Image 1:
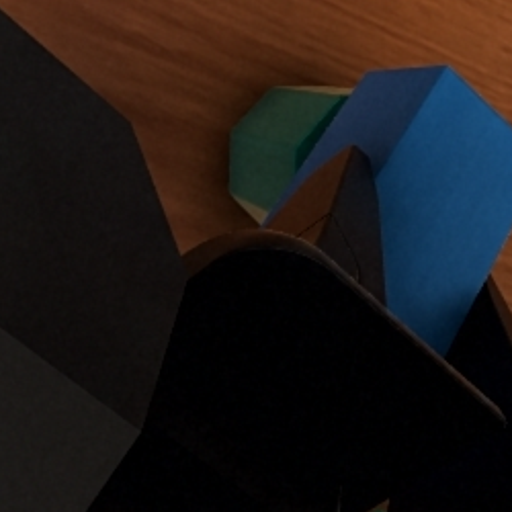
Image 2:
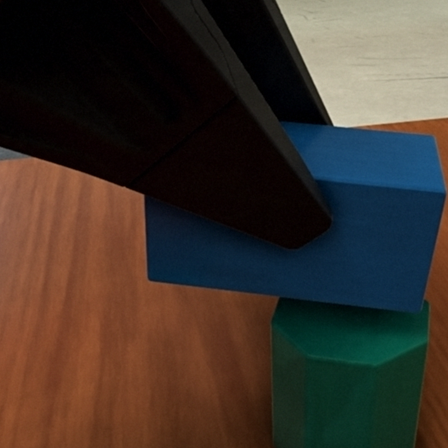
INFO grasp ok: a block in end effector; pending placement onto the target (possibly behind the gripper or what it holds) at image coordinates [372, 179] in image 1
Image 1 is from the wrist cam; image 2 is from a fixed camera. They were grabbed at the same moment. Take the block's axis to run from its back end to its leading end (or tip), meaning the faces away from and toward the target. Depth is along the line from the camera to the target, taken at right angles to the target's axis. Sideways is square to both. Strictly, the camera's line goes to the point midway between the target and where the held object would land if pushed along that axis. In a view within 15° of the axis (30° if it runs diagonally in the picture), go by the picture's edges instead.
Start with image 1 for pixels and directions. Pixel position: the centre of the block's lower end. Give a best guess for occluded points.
(332, 238)
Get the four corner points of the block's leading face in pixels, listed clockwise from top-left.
(366, 69), (456, 153), (295, 429), (178, 344)
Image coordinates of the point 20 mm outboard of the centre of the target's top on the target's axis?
(422, 194)
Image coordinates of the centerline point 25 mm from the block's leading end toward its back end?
(402, 257)
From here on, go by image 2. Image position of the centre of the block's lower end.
(287, 263)
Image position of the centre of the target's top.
(351, 311)
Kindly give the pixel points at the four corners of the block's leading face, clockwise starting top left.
(175, 220), (413, 246), (421, 315), (146, 282)
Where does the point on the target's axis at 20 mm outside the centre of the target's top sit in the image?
(355, 236)
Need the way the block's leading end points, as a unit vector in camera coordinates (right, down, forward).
[-0.04, 0.84, 0.53]
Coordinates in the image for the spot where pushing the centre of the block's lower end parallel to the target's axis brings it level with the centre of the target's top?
(287, 295)
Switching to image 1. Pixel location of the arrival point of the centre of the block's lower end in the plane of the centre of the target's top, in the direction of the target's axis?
(313, 229)
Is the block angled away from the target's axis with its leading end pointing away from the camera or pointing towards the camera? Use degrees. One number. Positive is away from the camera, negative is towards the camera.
-1
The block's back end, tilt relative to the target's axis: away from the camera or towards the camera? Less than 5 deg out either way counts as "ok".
ok
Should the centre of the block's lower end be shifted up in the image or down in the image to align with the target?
Up
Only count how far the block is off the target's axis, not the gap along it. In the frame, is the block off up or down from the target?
down
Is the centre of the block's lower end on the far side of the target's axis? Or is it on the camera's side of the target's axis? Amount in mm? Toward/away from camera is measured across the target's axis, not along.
Camera's side, 9 mm
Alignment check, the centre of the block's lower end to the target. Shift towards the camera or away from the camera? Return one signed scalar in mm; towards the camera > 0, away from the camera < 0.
-9
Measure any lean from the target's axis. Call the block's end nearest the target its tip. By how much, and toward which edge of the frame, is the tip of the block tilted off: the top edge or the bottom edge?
4° toward the bottom edge
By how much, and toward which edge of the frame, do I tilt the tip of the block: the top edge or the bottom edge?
4° toward the top edge
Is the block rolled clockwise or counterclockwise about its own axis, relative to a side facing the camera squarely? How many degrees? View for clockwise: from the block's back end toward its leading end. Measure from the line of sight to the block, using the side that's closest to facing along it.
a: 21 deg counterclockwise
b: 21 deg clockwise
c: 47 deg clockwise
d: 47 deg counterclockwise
b
